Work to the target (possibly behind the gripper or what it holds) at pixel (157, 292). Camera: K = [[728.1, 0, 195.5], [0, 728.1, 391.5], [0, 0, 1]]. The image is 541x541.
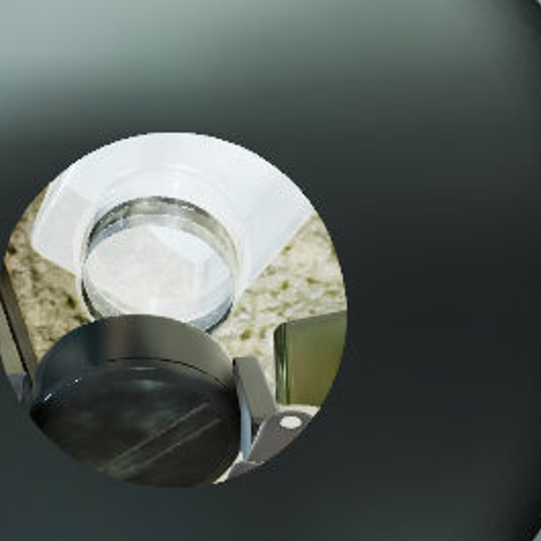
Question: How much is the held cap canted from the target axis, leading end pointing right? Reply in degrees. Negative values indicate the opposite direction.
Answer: -8

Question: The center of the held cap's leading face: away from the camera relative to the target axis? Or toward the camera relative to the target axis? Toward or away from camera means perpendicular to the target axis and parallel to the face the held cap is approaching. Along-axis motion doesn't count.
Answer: Away
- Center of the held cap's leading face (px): (136, 390)
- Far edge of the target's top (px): (147, 352)
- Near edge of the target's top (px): (168, 222)
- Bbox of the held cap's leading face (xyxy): [33, 311, 236, 454]
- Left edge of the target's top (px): (75, 278)
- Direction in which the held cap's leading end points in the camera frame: [-0.08, -0.72, 0.69]
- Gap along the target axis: 3.46 cm
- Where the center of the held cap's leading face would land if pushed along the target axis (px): (149, 310)
